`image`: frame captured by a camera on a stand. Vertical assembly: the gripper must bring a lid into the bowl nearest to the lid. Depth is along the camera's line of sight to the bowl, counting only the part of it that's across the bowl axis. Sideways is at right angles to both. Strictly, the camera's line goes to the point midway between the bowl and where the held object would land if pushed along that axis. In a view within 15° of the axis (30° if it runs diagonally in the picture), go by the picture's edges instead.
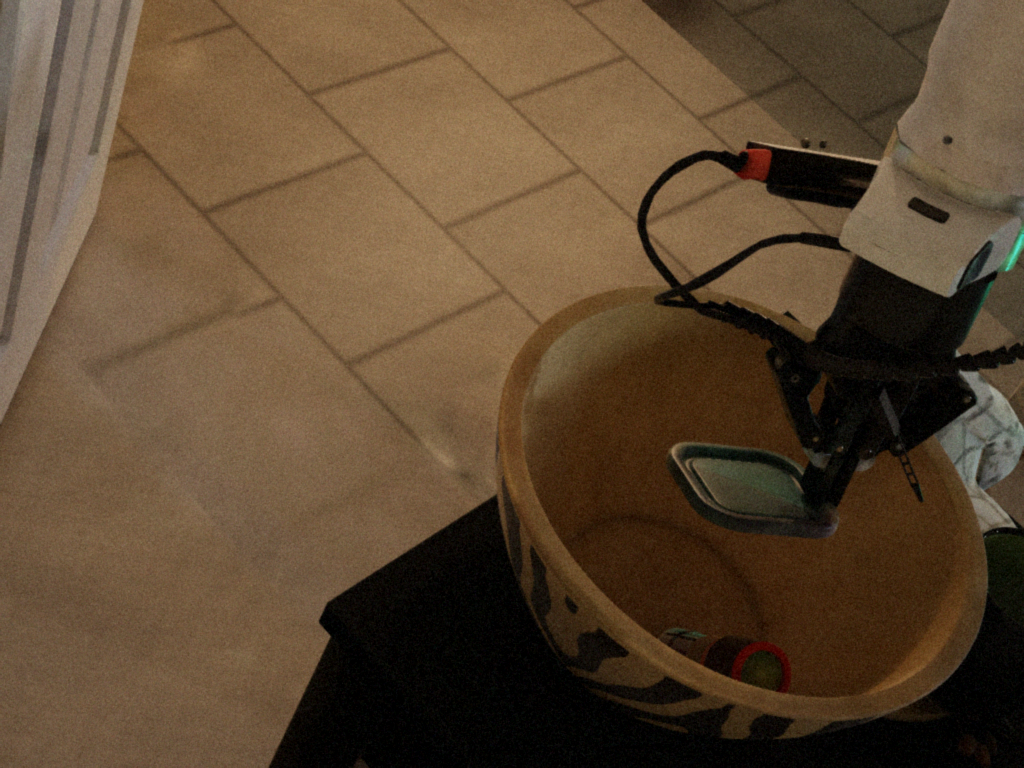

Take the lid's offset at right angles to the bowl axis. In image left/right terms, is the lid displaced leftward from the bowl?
No
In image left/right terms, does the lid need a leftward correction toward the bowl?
Yes
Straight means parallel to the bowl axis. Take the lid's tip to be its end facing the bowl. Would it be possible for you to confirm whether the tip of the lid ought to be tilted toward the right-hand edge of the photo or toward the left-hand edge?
It ought to be tilted toward the left-hand edge.
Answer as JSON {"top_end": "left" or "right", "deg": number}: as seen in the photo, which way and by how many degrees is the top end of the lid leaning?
{"top_end": "left", "deg": 14.9}
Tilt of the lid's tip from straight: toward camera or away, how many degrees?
Toward, 17.3°
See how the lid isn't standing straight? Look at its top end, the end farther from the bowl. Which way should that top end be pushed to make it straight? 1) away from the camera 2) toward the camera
2
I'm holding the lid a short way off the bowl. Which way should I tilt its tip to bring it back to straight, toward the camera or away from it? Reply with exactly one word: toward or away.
away
